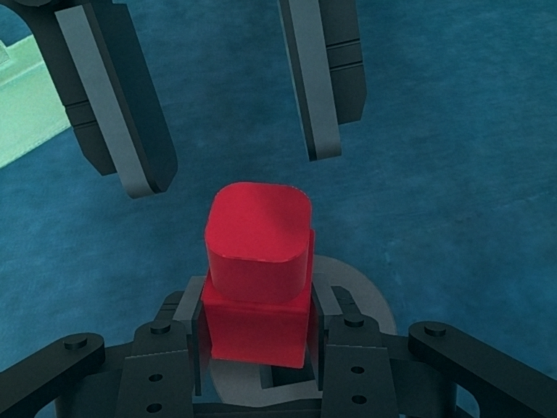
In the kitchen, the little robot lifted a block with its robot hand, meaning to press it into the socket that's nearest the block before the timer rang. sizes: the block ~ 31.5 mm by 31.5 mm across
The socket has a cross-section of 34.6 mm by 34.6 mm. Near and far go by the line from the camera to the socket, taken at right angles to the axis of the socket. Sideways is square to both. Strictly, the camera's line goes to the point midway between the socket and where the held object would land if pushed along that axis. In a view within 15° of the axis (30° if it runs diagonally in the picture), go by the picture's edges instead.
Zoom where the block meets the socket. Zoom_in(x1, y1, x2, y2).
zoom_in(110, 138, 390, 418)
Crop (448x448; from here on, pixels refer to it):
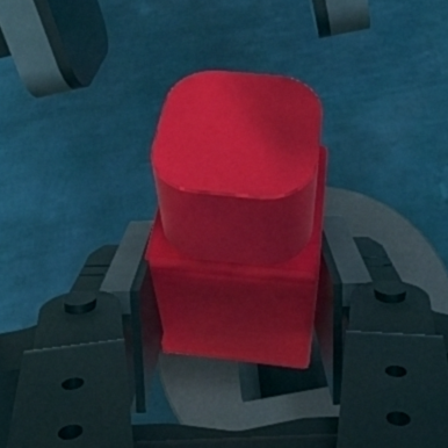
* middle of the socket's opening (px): (302,318)
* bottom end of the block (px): (244,295)
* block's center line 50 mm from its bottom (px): (240,157)
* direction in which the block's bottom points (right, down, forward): [-0.01, 0.67, 0.74]
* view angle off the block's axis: 29°
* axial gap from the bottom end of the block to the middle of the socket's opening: 19 mm
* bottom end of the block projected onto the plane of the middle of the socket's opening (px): (259,324)
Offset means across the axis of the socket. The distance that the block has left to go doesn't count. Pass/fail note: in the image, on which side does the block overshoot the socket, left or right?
Left
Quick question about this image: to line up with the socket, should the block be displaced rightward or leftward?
It should be displaced rightward.
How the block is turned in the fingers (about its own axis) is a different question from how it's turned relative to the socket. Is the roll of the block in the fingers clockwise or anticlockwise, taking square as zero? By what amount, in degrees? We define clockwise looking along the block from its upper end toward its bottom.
clockwise, 9°
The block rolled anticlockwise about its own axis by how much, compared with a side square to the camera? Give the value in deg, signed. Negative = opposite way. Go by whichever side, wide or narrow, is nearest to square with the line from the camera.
-9
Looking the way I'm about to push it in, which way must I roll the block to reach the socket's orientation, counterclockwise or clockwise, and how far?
Counterclockwise, 13°.
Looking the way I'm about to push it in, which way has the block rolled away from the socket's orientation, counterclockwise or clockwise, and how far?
Clockwise, 13°.
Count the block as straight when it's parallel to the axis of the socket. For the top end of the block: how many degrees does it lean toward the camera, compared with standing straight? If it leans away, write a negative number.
-2°
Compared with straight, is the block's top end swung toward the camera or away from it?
The top end is swung away from the camera.
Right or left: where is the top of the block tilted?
right
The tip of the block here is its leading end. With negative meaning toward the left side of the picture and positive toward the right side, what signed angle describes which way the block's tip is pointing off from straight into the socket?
-12°
